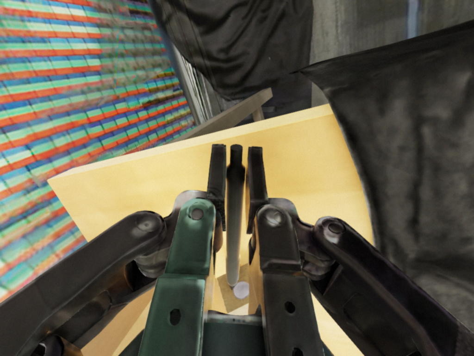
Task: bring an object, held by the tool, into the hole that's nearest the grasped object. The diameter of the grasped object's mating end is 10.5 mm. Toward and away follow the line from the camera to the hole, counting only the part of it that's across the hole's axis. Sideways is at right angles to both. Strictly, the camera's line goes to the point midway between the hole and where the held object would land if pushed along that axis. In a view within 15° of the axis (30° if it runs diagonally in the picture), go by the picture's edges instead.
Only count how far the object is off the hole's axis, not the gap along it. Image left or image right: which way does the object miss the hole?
Image left

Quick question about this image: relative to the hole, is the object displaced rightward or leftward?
It's displaced leftward.

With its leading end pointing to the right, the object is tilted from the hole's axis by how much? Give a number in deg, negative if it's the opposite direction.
-16

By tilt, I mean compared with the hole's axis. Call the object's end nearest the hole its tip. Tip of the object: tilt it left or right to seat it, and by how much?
Right by 16°

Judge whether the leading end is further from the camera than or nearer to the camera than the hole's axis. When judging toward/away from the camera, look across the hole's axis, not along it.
further

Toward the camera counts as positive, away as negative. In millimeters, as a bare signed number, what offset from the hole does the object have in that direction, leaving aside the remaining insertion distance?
-4.3
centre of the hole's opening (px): (241, 289)
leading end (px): (232, 288)
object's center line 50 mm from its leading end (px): (233, 254)
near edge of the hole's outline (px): (246, 296)
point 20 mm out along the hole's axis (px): (235, 279)
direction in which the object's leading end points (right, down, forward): [-0.03, 0.78, 0.62]
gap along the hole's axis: 3.1 mm
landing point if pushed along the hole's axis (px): (233, 290)
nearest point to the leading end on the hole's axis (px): (240, 288)
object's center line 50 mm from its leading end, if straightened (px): (213, 260)
